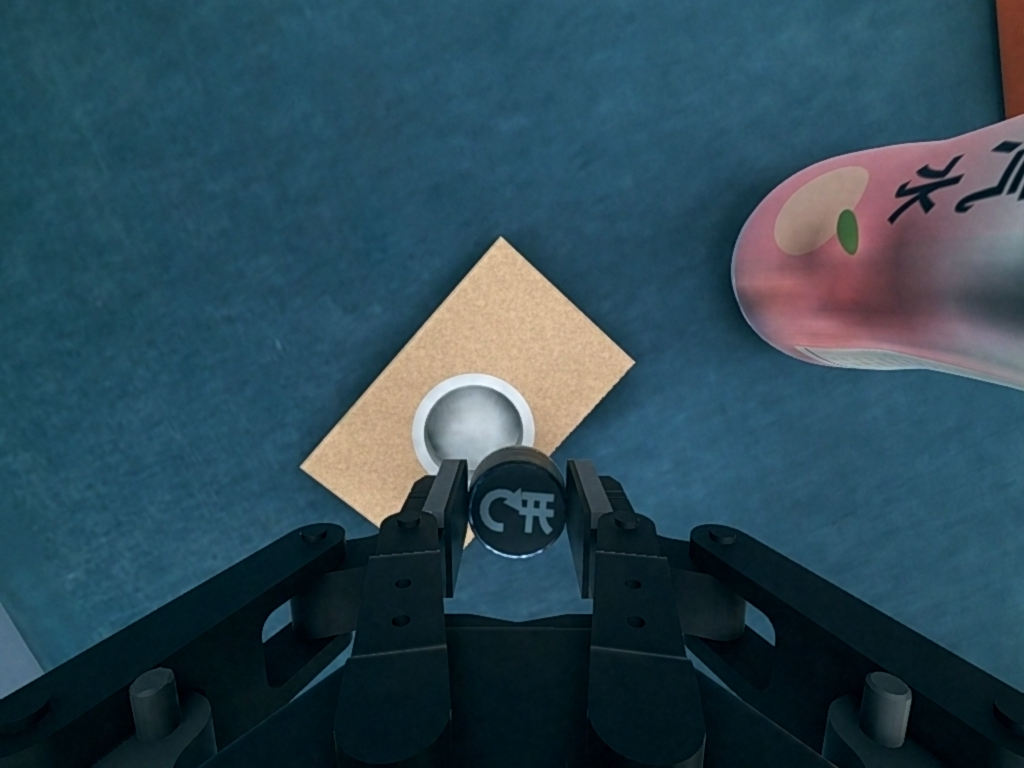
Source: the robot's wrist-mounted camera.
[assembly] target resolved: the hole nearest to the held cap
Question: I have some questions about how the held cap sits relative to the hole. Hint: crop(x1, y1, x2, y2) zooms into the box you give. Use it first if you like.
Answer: crop(350, 330, 610, 590)
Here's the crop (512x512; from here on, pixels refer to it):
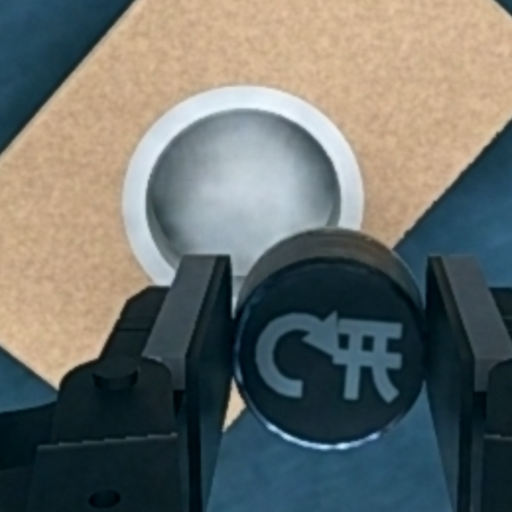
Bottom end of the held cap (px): (329, 318)
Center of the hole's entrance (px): (244, 204)
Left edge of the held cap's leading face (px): (236, 331)
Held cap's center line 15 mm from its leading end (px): (328, 348)
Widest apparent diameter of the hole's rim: 196 px
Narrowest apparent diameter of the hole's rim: 188 px
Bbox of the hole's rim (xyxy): [145, 108, 341, 297]
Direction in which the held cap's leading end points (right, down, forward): [0.02, -0.09, 1.00]
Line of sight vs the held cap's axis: 17°
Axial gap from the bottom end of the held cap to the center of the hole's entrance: 21.7 mm
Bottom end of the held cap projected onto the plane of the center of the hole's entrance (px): (318, 273)
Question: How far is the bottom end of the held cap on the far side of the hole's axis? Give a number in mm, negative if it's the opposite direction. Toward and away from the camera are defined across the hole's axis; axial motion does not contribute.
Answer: +15.1
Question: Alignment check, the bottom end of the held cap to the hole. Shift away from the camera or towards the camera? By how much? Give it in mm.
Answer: Towards, 15.1 mm
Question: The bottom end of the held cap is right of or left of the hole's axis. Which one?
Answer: Right
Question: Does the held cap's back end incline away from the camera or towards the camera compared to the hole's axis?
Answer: Towards
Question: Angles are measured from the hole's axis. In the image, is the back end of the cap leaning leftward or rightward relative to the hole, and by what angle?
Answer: Leftward, 5°
